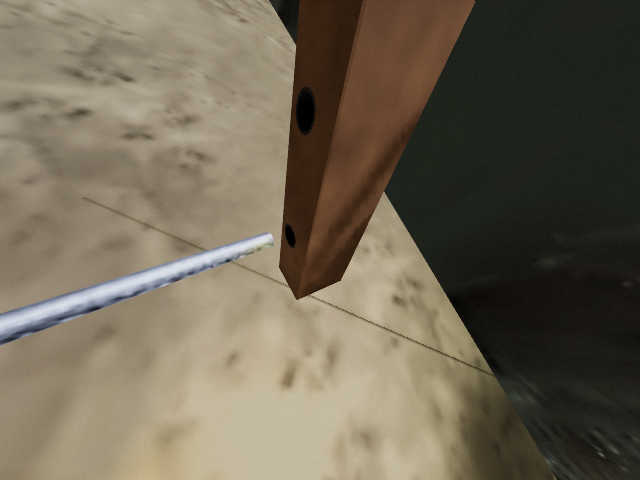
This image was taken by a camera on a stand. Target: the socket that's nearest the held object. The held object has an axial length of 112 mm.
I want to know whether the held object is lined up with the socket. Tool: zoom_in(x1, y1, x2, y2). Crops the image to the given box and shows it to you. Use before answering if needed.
zoom_in(200, 150, 340, 290)
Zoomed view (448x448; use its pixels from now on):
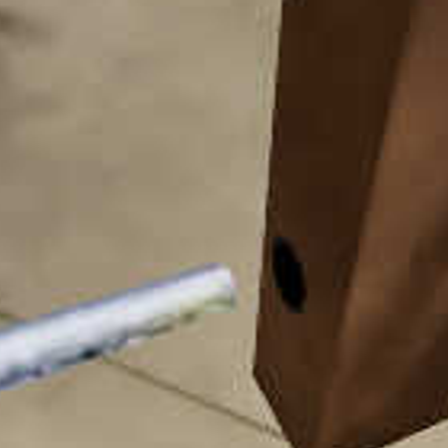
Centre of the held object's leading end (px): (226, 285)
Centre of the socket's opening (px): (287, 275)
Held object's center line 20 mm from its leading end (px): (56, 342)
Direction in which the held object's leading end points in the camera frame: [0.73, -0.30, 0.61]
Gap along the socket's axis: 9 mm
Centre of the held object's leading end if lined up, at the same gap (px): (224, 291)
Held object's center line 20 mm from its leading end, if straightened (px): (49, 328)
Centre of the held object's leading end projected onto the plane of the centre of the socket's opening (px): (290, 269)

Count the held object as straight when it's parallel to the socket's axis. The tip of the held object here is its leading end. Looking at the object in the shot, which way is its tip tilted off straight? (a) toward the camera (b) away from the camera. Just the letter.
b

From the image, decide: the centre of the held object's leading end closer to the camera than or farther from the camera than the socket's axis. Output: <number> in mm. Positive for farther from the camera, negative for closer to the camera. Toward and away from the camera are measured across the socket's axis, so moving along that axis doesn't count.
-1

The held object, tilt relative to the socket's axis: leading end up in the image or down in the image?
Up
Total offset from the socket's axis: 2 mm
